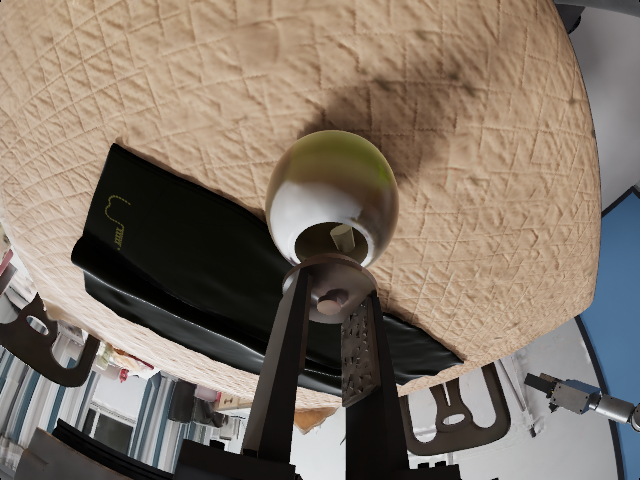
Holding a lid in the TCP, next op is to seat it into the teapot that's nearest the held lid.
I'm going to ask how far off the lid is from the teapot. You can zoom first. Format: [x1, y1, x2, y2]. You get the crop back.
[250, 180, 410, 340]
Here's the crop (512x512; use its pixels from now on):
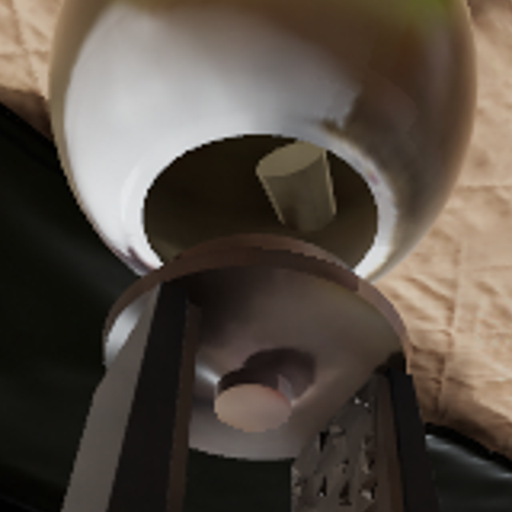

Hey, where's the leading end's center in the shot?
(258, 319)

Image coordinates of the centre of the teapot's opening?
(259, 225)

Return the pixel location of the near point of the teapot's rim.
(262, 133)

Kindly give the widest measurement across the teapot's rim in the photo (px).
236 px

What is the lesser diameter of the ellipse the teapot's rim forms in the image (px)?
167 px

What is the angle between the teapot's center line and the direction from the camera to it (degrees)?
46 degrees

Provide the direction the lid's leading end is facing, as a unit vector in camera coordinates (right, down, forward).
[0.07, -0.62, 0.78]

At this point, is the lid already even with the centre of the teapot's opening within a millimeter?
No

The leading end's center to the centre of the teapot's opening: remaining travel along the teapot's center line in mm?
17.6 mm

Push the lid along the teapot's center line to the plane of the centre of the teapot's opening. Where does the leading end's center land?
(260, 236)

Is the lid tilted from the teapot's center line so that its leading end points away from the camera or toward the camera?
Away

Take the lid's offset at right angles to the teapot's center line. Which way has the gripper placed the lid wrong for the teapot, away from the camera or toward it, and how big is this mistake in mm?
Away from the camera, 2.7 mm.

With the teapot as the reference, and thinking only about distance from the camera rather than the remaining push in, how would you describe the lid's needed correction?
Closer to the camera

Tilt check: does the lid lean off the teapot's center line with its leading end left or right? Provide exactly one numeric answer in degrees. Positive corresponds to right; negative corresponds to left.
1
